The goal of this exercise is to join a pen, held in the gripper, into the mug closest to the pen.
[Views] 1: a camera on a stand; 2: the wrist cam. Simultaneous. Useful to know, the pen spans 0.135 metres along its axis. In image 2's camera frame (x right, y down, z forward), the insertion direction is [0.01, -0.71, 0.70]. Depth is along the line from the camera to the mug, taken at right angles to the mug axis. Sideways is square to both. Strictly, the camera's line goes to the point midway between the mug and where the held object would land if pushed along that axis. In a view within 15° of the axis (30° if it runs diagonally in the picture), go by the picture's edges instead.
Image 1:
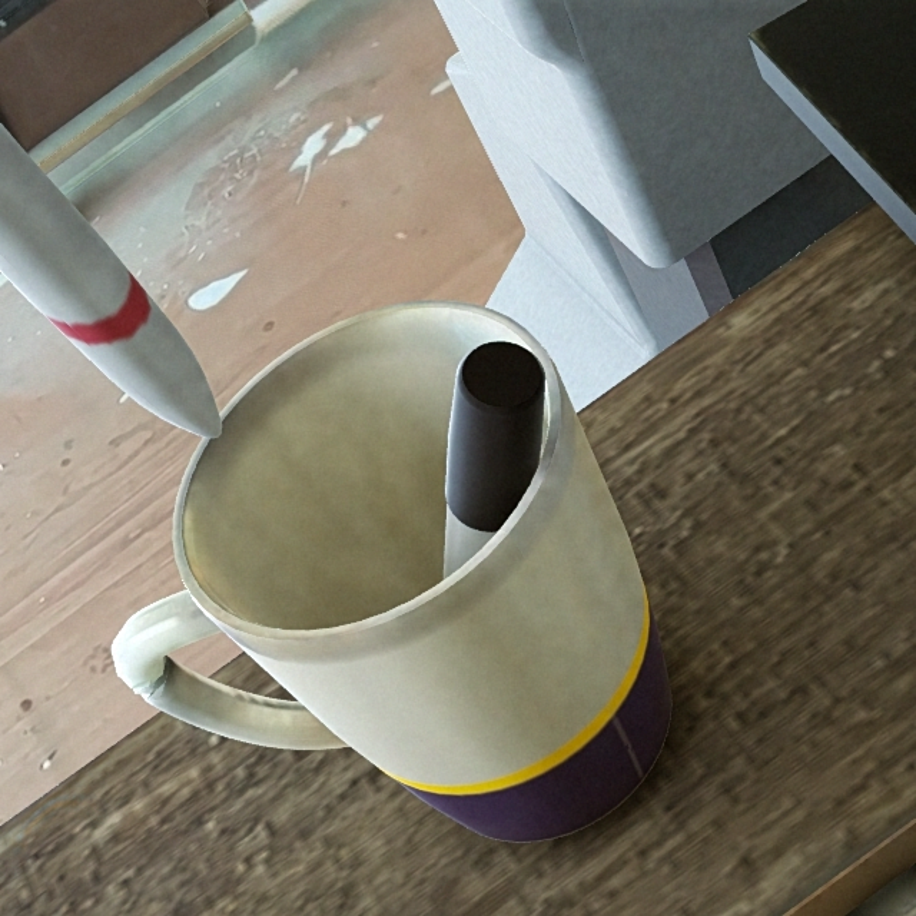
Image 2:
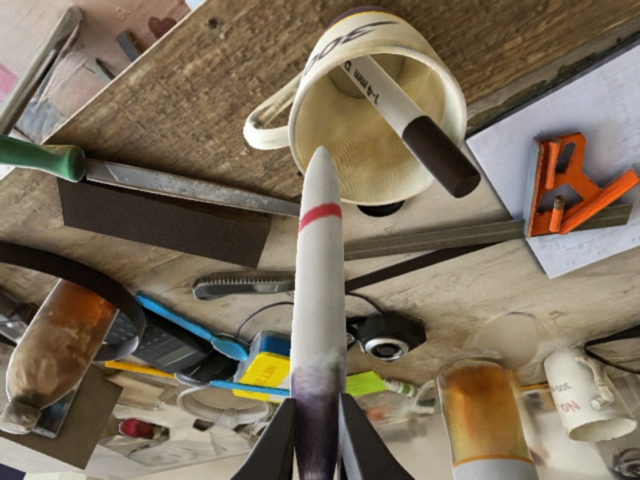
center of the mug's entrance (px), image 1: (360, 461)
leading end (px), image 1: (218, 435)
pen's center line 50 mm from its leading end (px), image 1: (80, 285)
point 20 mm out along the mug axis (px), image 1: (316, 397)
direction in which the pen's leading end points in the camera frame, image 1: [0.39, 0.52, 0.76]
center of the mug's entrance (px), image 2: (375, 137)
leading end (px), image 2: (322, 146)
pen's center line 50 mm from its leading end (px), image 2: (320, 230)
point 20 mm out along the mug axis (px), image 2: (379, 161)
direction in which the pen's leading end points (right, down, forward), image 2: [0.01, -0.78, 0.62]
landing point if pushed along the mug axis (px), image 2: (322, 132)
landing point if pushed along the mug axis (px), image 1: (248, 474)
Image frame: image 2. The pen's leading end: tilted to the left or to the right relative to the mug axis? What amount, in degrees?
right, 1°
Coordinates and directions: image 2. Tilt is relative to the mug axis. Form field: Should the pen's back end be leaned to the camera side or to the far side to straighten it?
The back end should be leaned 6° to the camera side.
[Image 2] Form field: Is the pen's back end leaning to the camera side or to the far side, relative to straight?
The back end leans 6° to the far side.
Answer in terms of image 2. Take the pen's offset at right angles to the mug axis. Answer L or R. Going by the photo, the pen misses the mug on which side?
L
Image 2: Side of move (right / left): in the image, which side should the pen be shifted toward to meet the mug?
Right
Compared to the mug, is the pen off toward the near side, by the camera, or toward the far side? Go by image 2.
Toward the near side, 5.8 mm.
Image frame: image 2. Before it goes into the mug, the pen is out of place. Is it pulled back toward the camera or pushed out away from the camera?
Pulled back
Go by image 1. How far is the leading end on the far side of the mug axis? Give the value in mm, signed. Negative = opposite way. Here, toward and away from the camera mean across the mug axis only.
16.7
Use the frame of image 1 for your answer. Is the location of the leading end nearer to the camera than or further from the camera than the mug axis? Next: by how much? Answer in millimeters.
further, 16.7 mm
